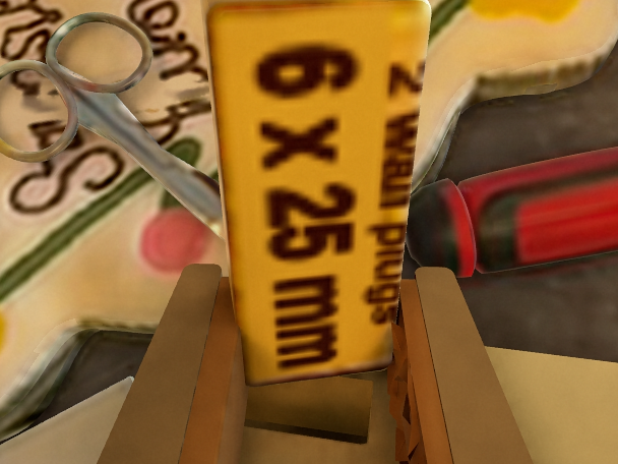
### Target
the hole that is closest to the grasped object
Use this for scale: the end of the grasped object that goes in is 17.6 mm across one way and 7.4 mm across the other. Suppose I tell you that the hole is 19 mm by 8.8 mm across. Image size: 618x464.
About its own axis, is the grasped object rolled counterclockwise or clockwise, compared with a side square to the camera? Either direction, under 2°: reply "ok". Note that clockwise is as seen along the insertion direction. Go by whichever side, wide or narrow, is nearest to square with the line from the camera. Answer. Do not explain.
counterclockwise
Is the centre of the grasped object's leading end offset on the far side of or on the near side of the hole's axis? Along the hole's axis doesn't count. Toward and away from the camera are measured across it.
far side
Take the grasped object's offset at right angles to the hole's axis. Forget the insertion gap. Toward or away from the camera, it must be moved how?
Toward the camera
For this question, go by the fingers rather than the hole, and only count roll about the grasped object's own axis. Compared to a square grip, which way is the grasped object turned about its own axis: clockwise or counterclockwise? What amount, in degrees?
counterclockwise, 11°
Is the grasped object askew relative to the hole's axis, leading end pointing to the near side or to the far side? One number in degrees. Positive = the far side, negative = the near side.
0
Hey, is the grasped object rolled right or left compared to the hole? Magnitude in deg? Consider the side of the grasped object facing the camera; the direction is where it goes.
right, 20°
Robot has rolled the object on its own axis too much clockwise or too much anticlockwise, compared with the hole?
anticlockwise
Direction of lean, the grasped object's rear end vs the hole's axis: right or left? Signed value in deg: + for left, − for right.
0
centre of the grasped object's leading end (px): (312, 358)
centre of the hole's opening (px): (290, 400)
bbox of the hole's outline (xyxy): [199, 360, 374, 445]
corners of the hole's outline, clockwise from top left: (222, 360), (374, 381), (368, 445), (199, 420)
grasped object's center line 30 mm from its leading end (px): (316, 124)
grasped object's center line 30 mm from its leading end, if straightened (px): (315, 125)
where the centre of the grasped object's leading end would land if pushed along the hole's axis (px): (312, 376)
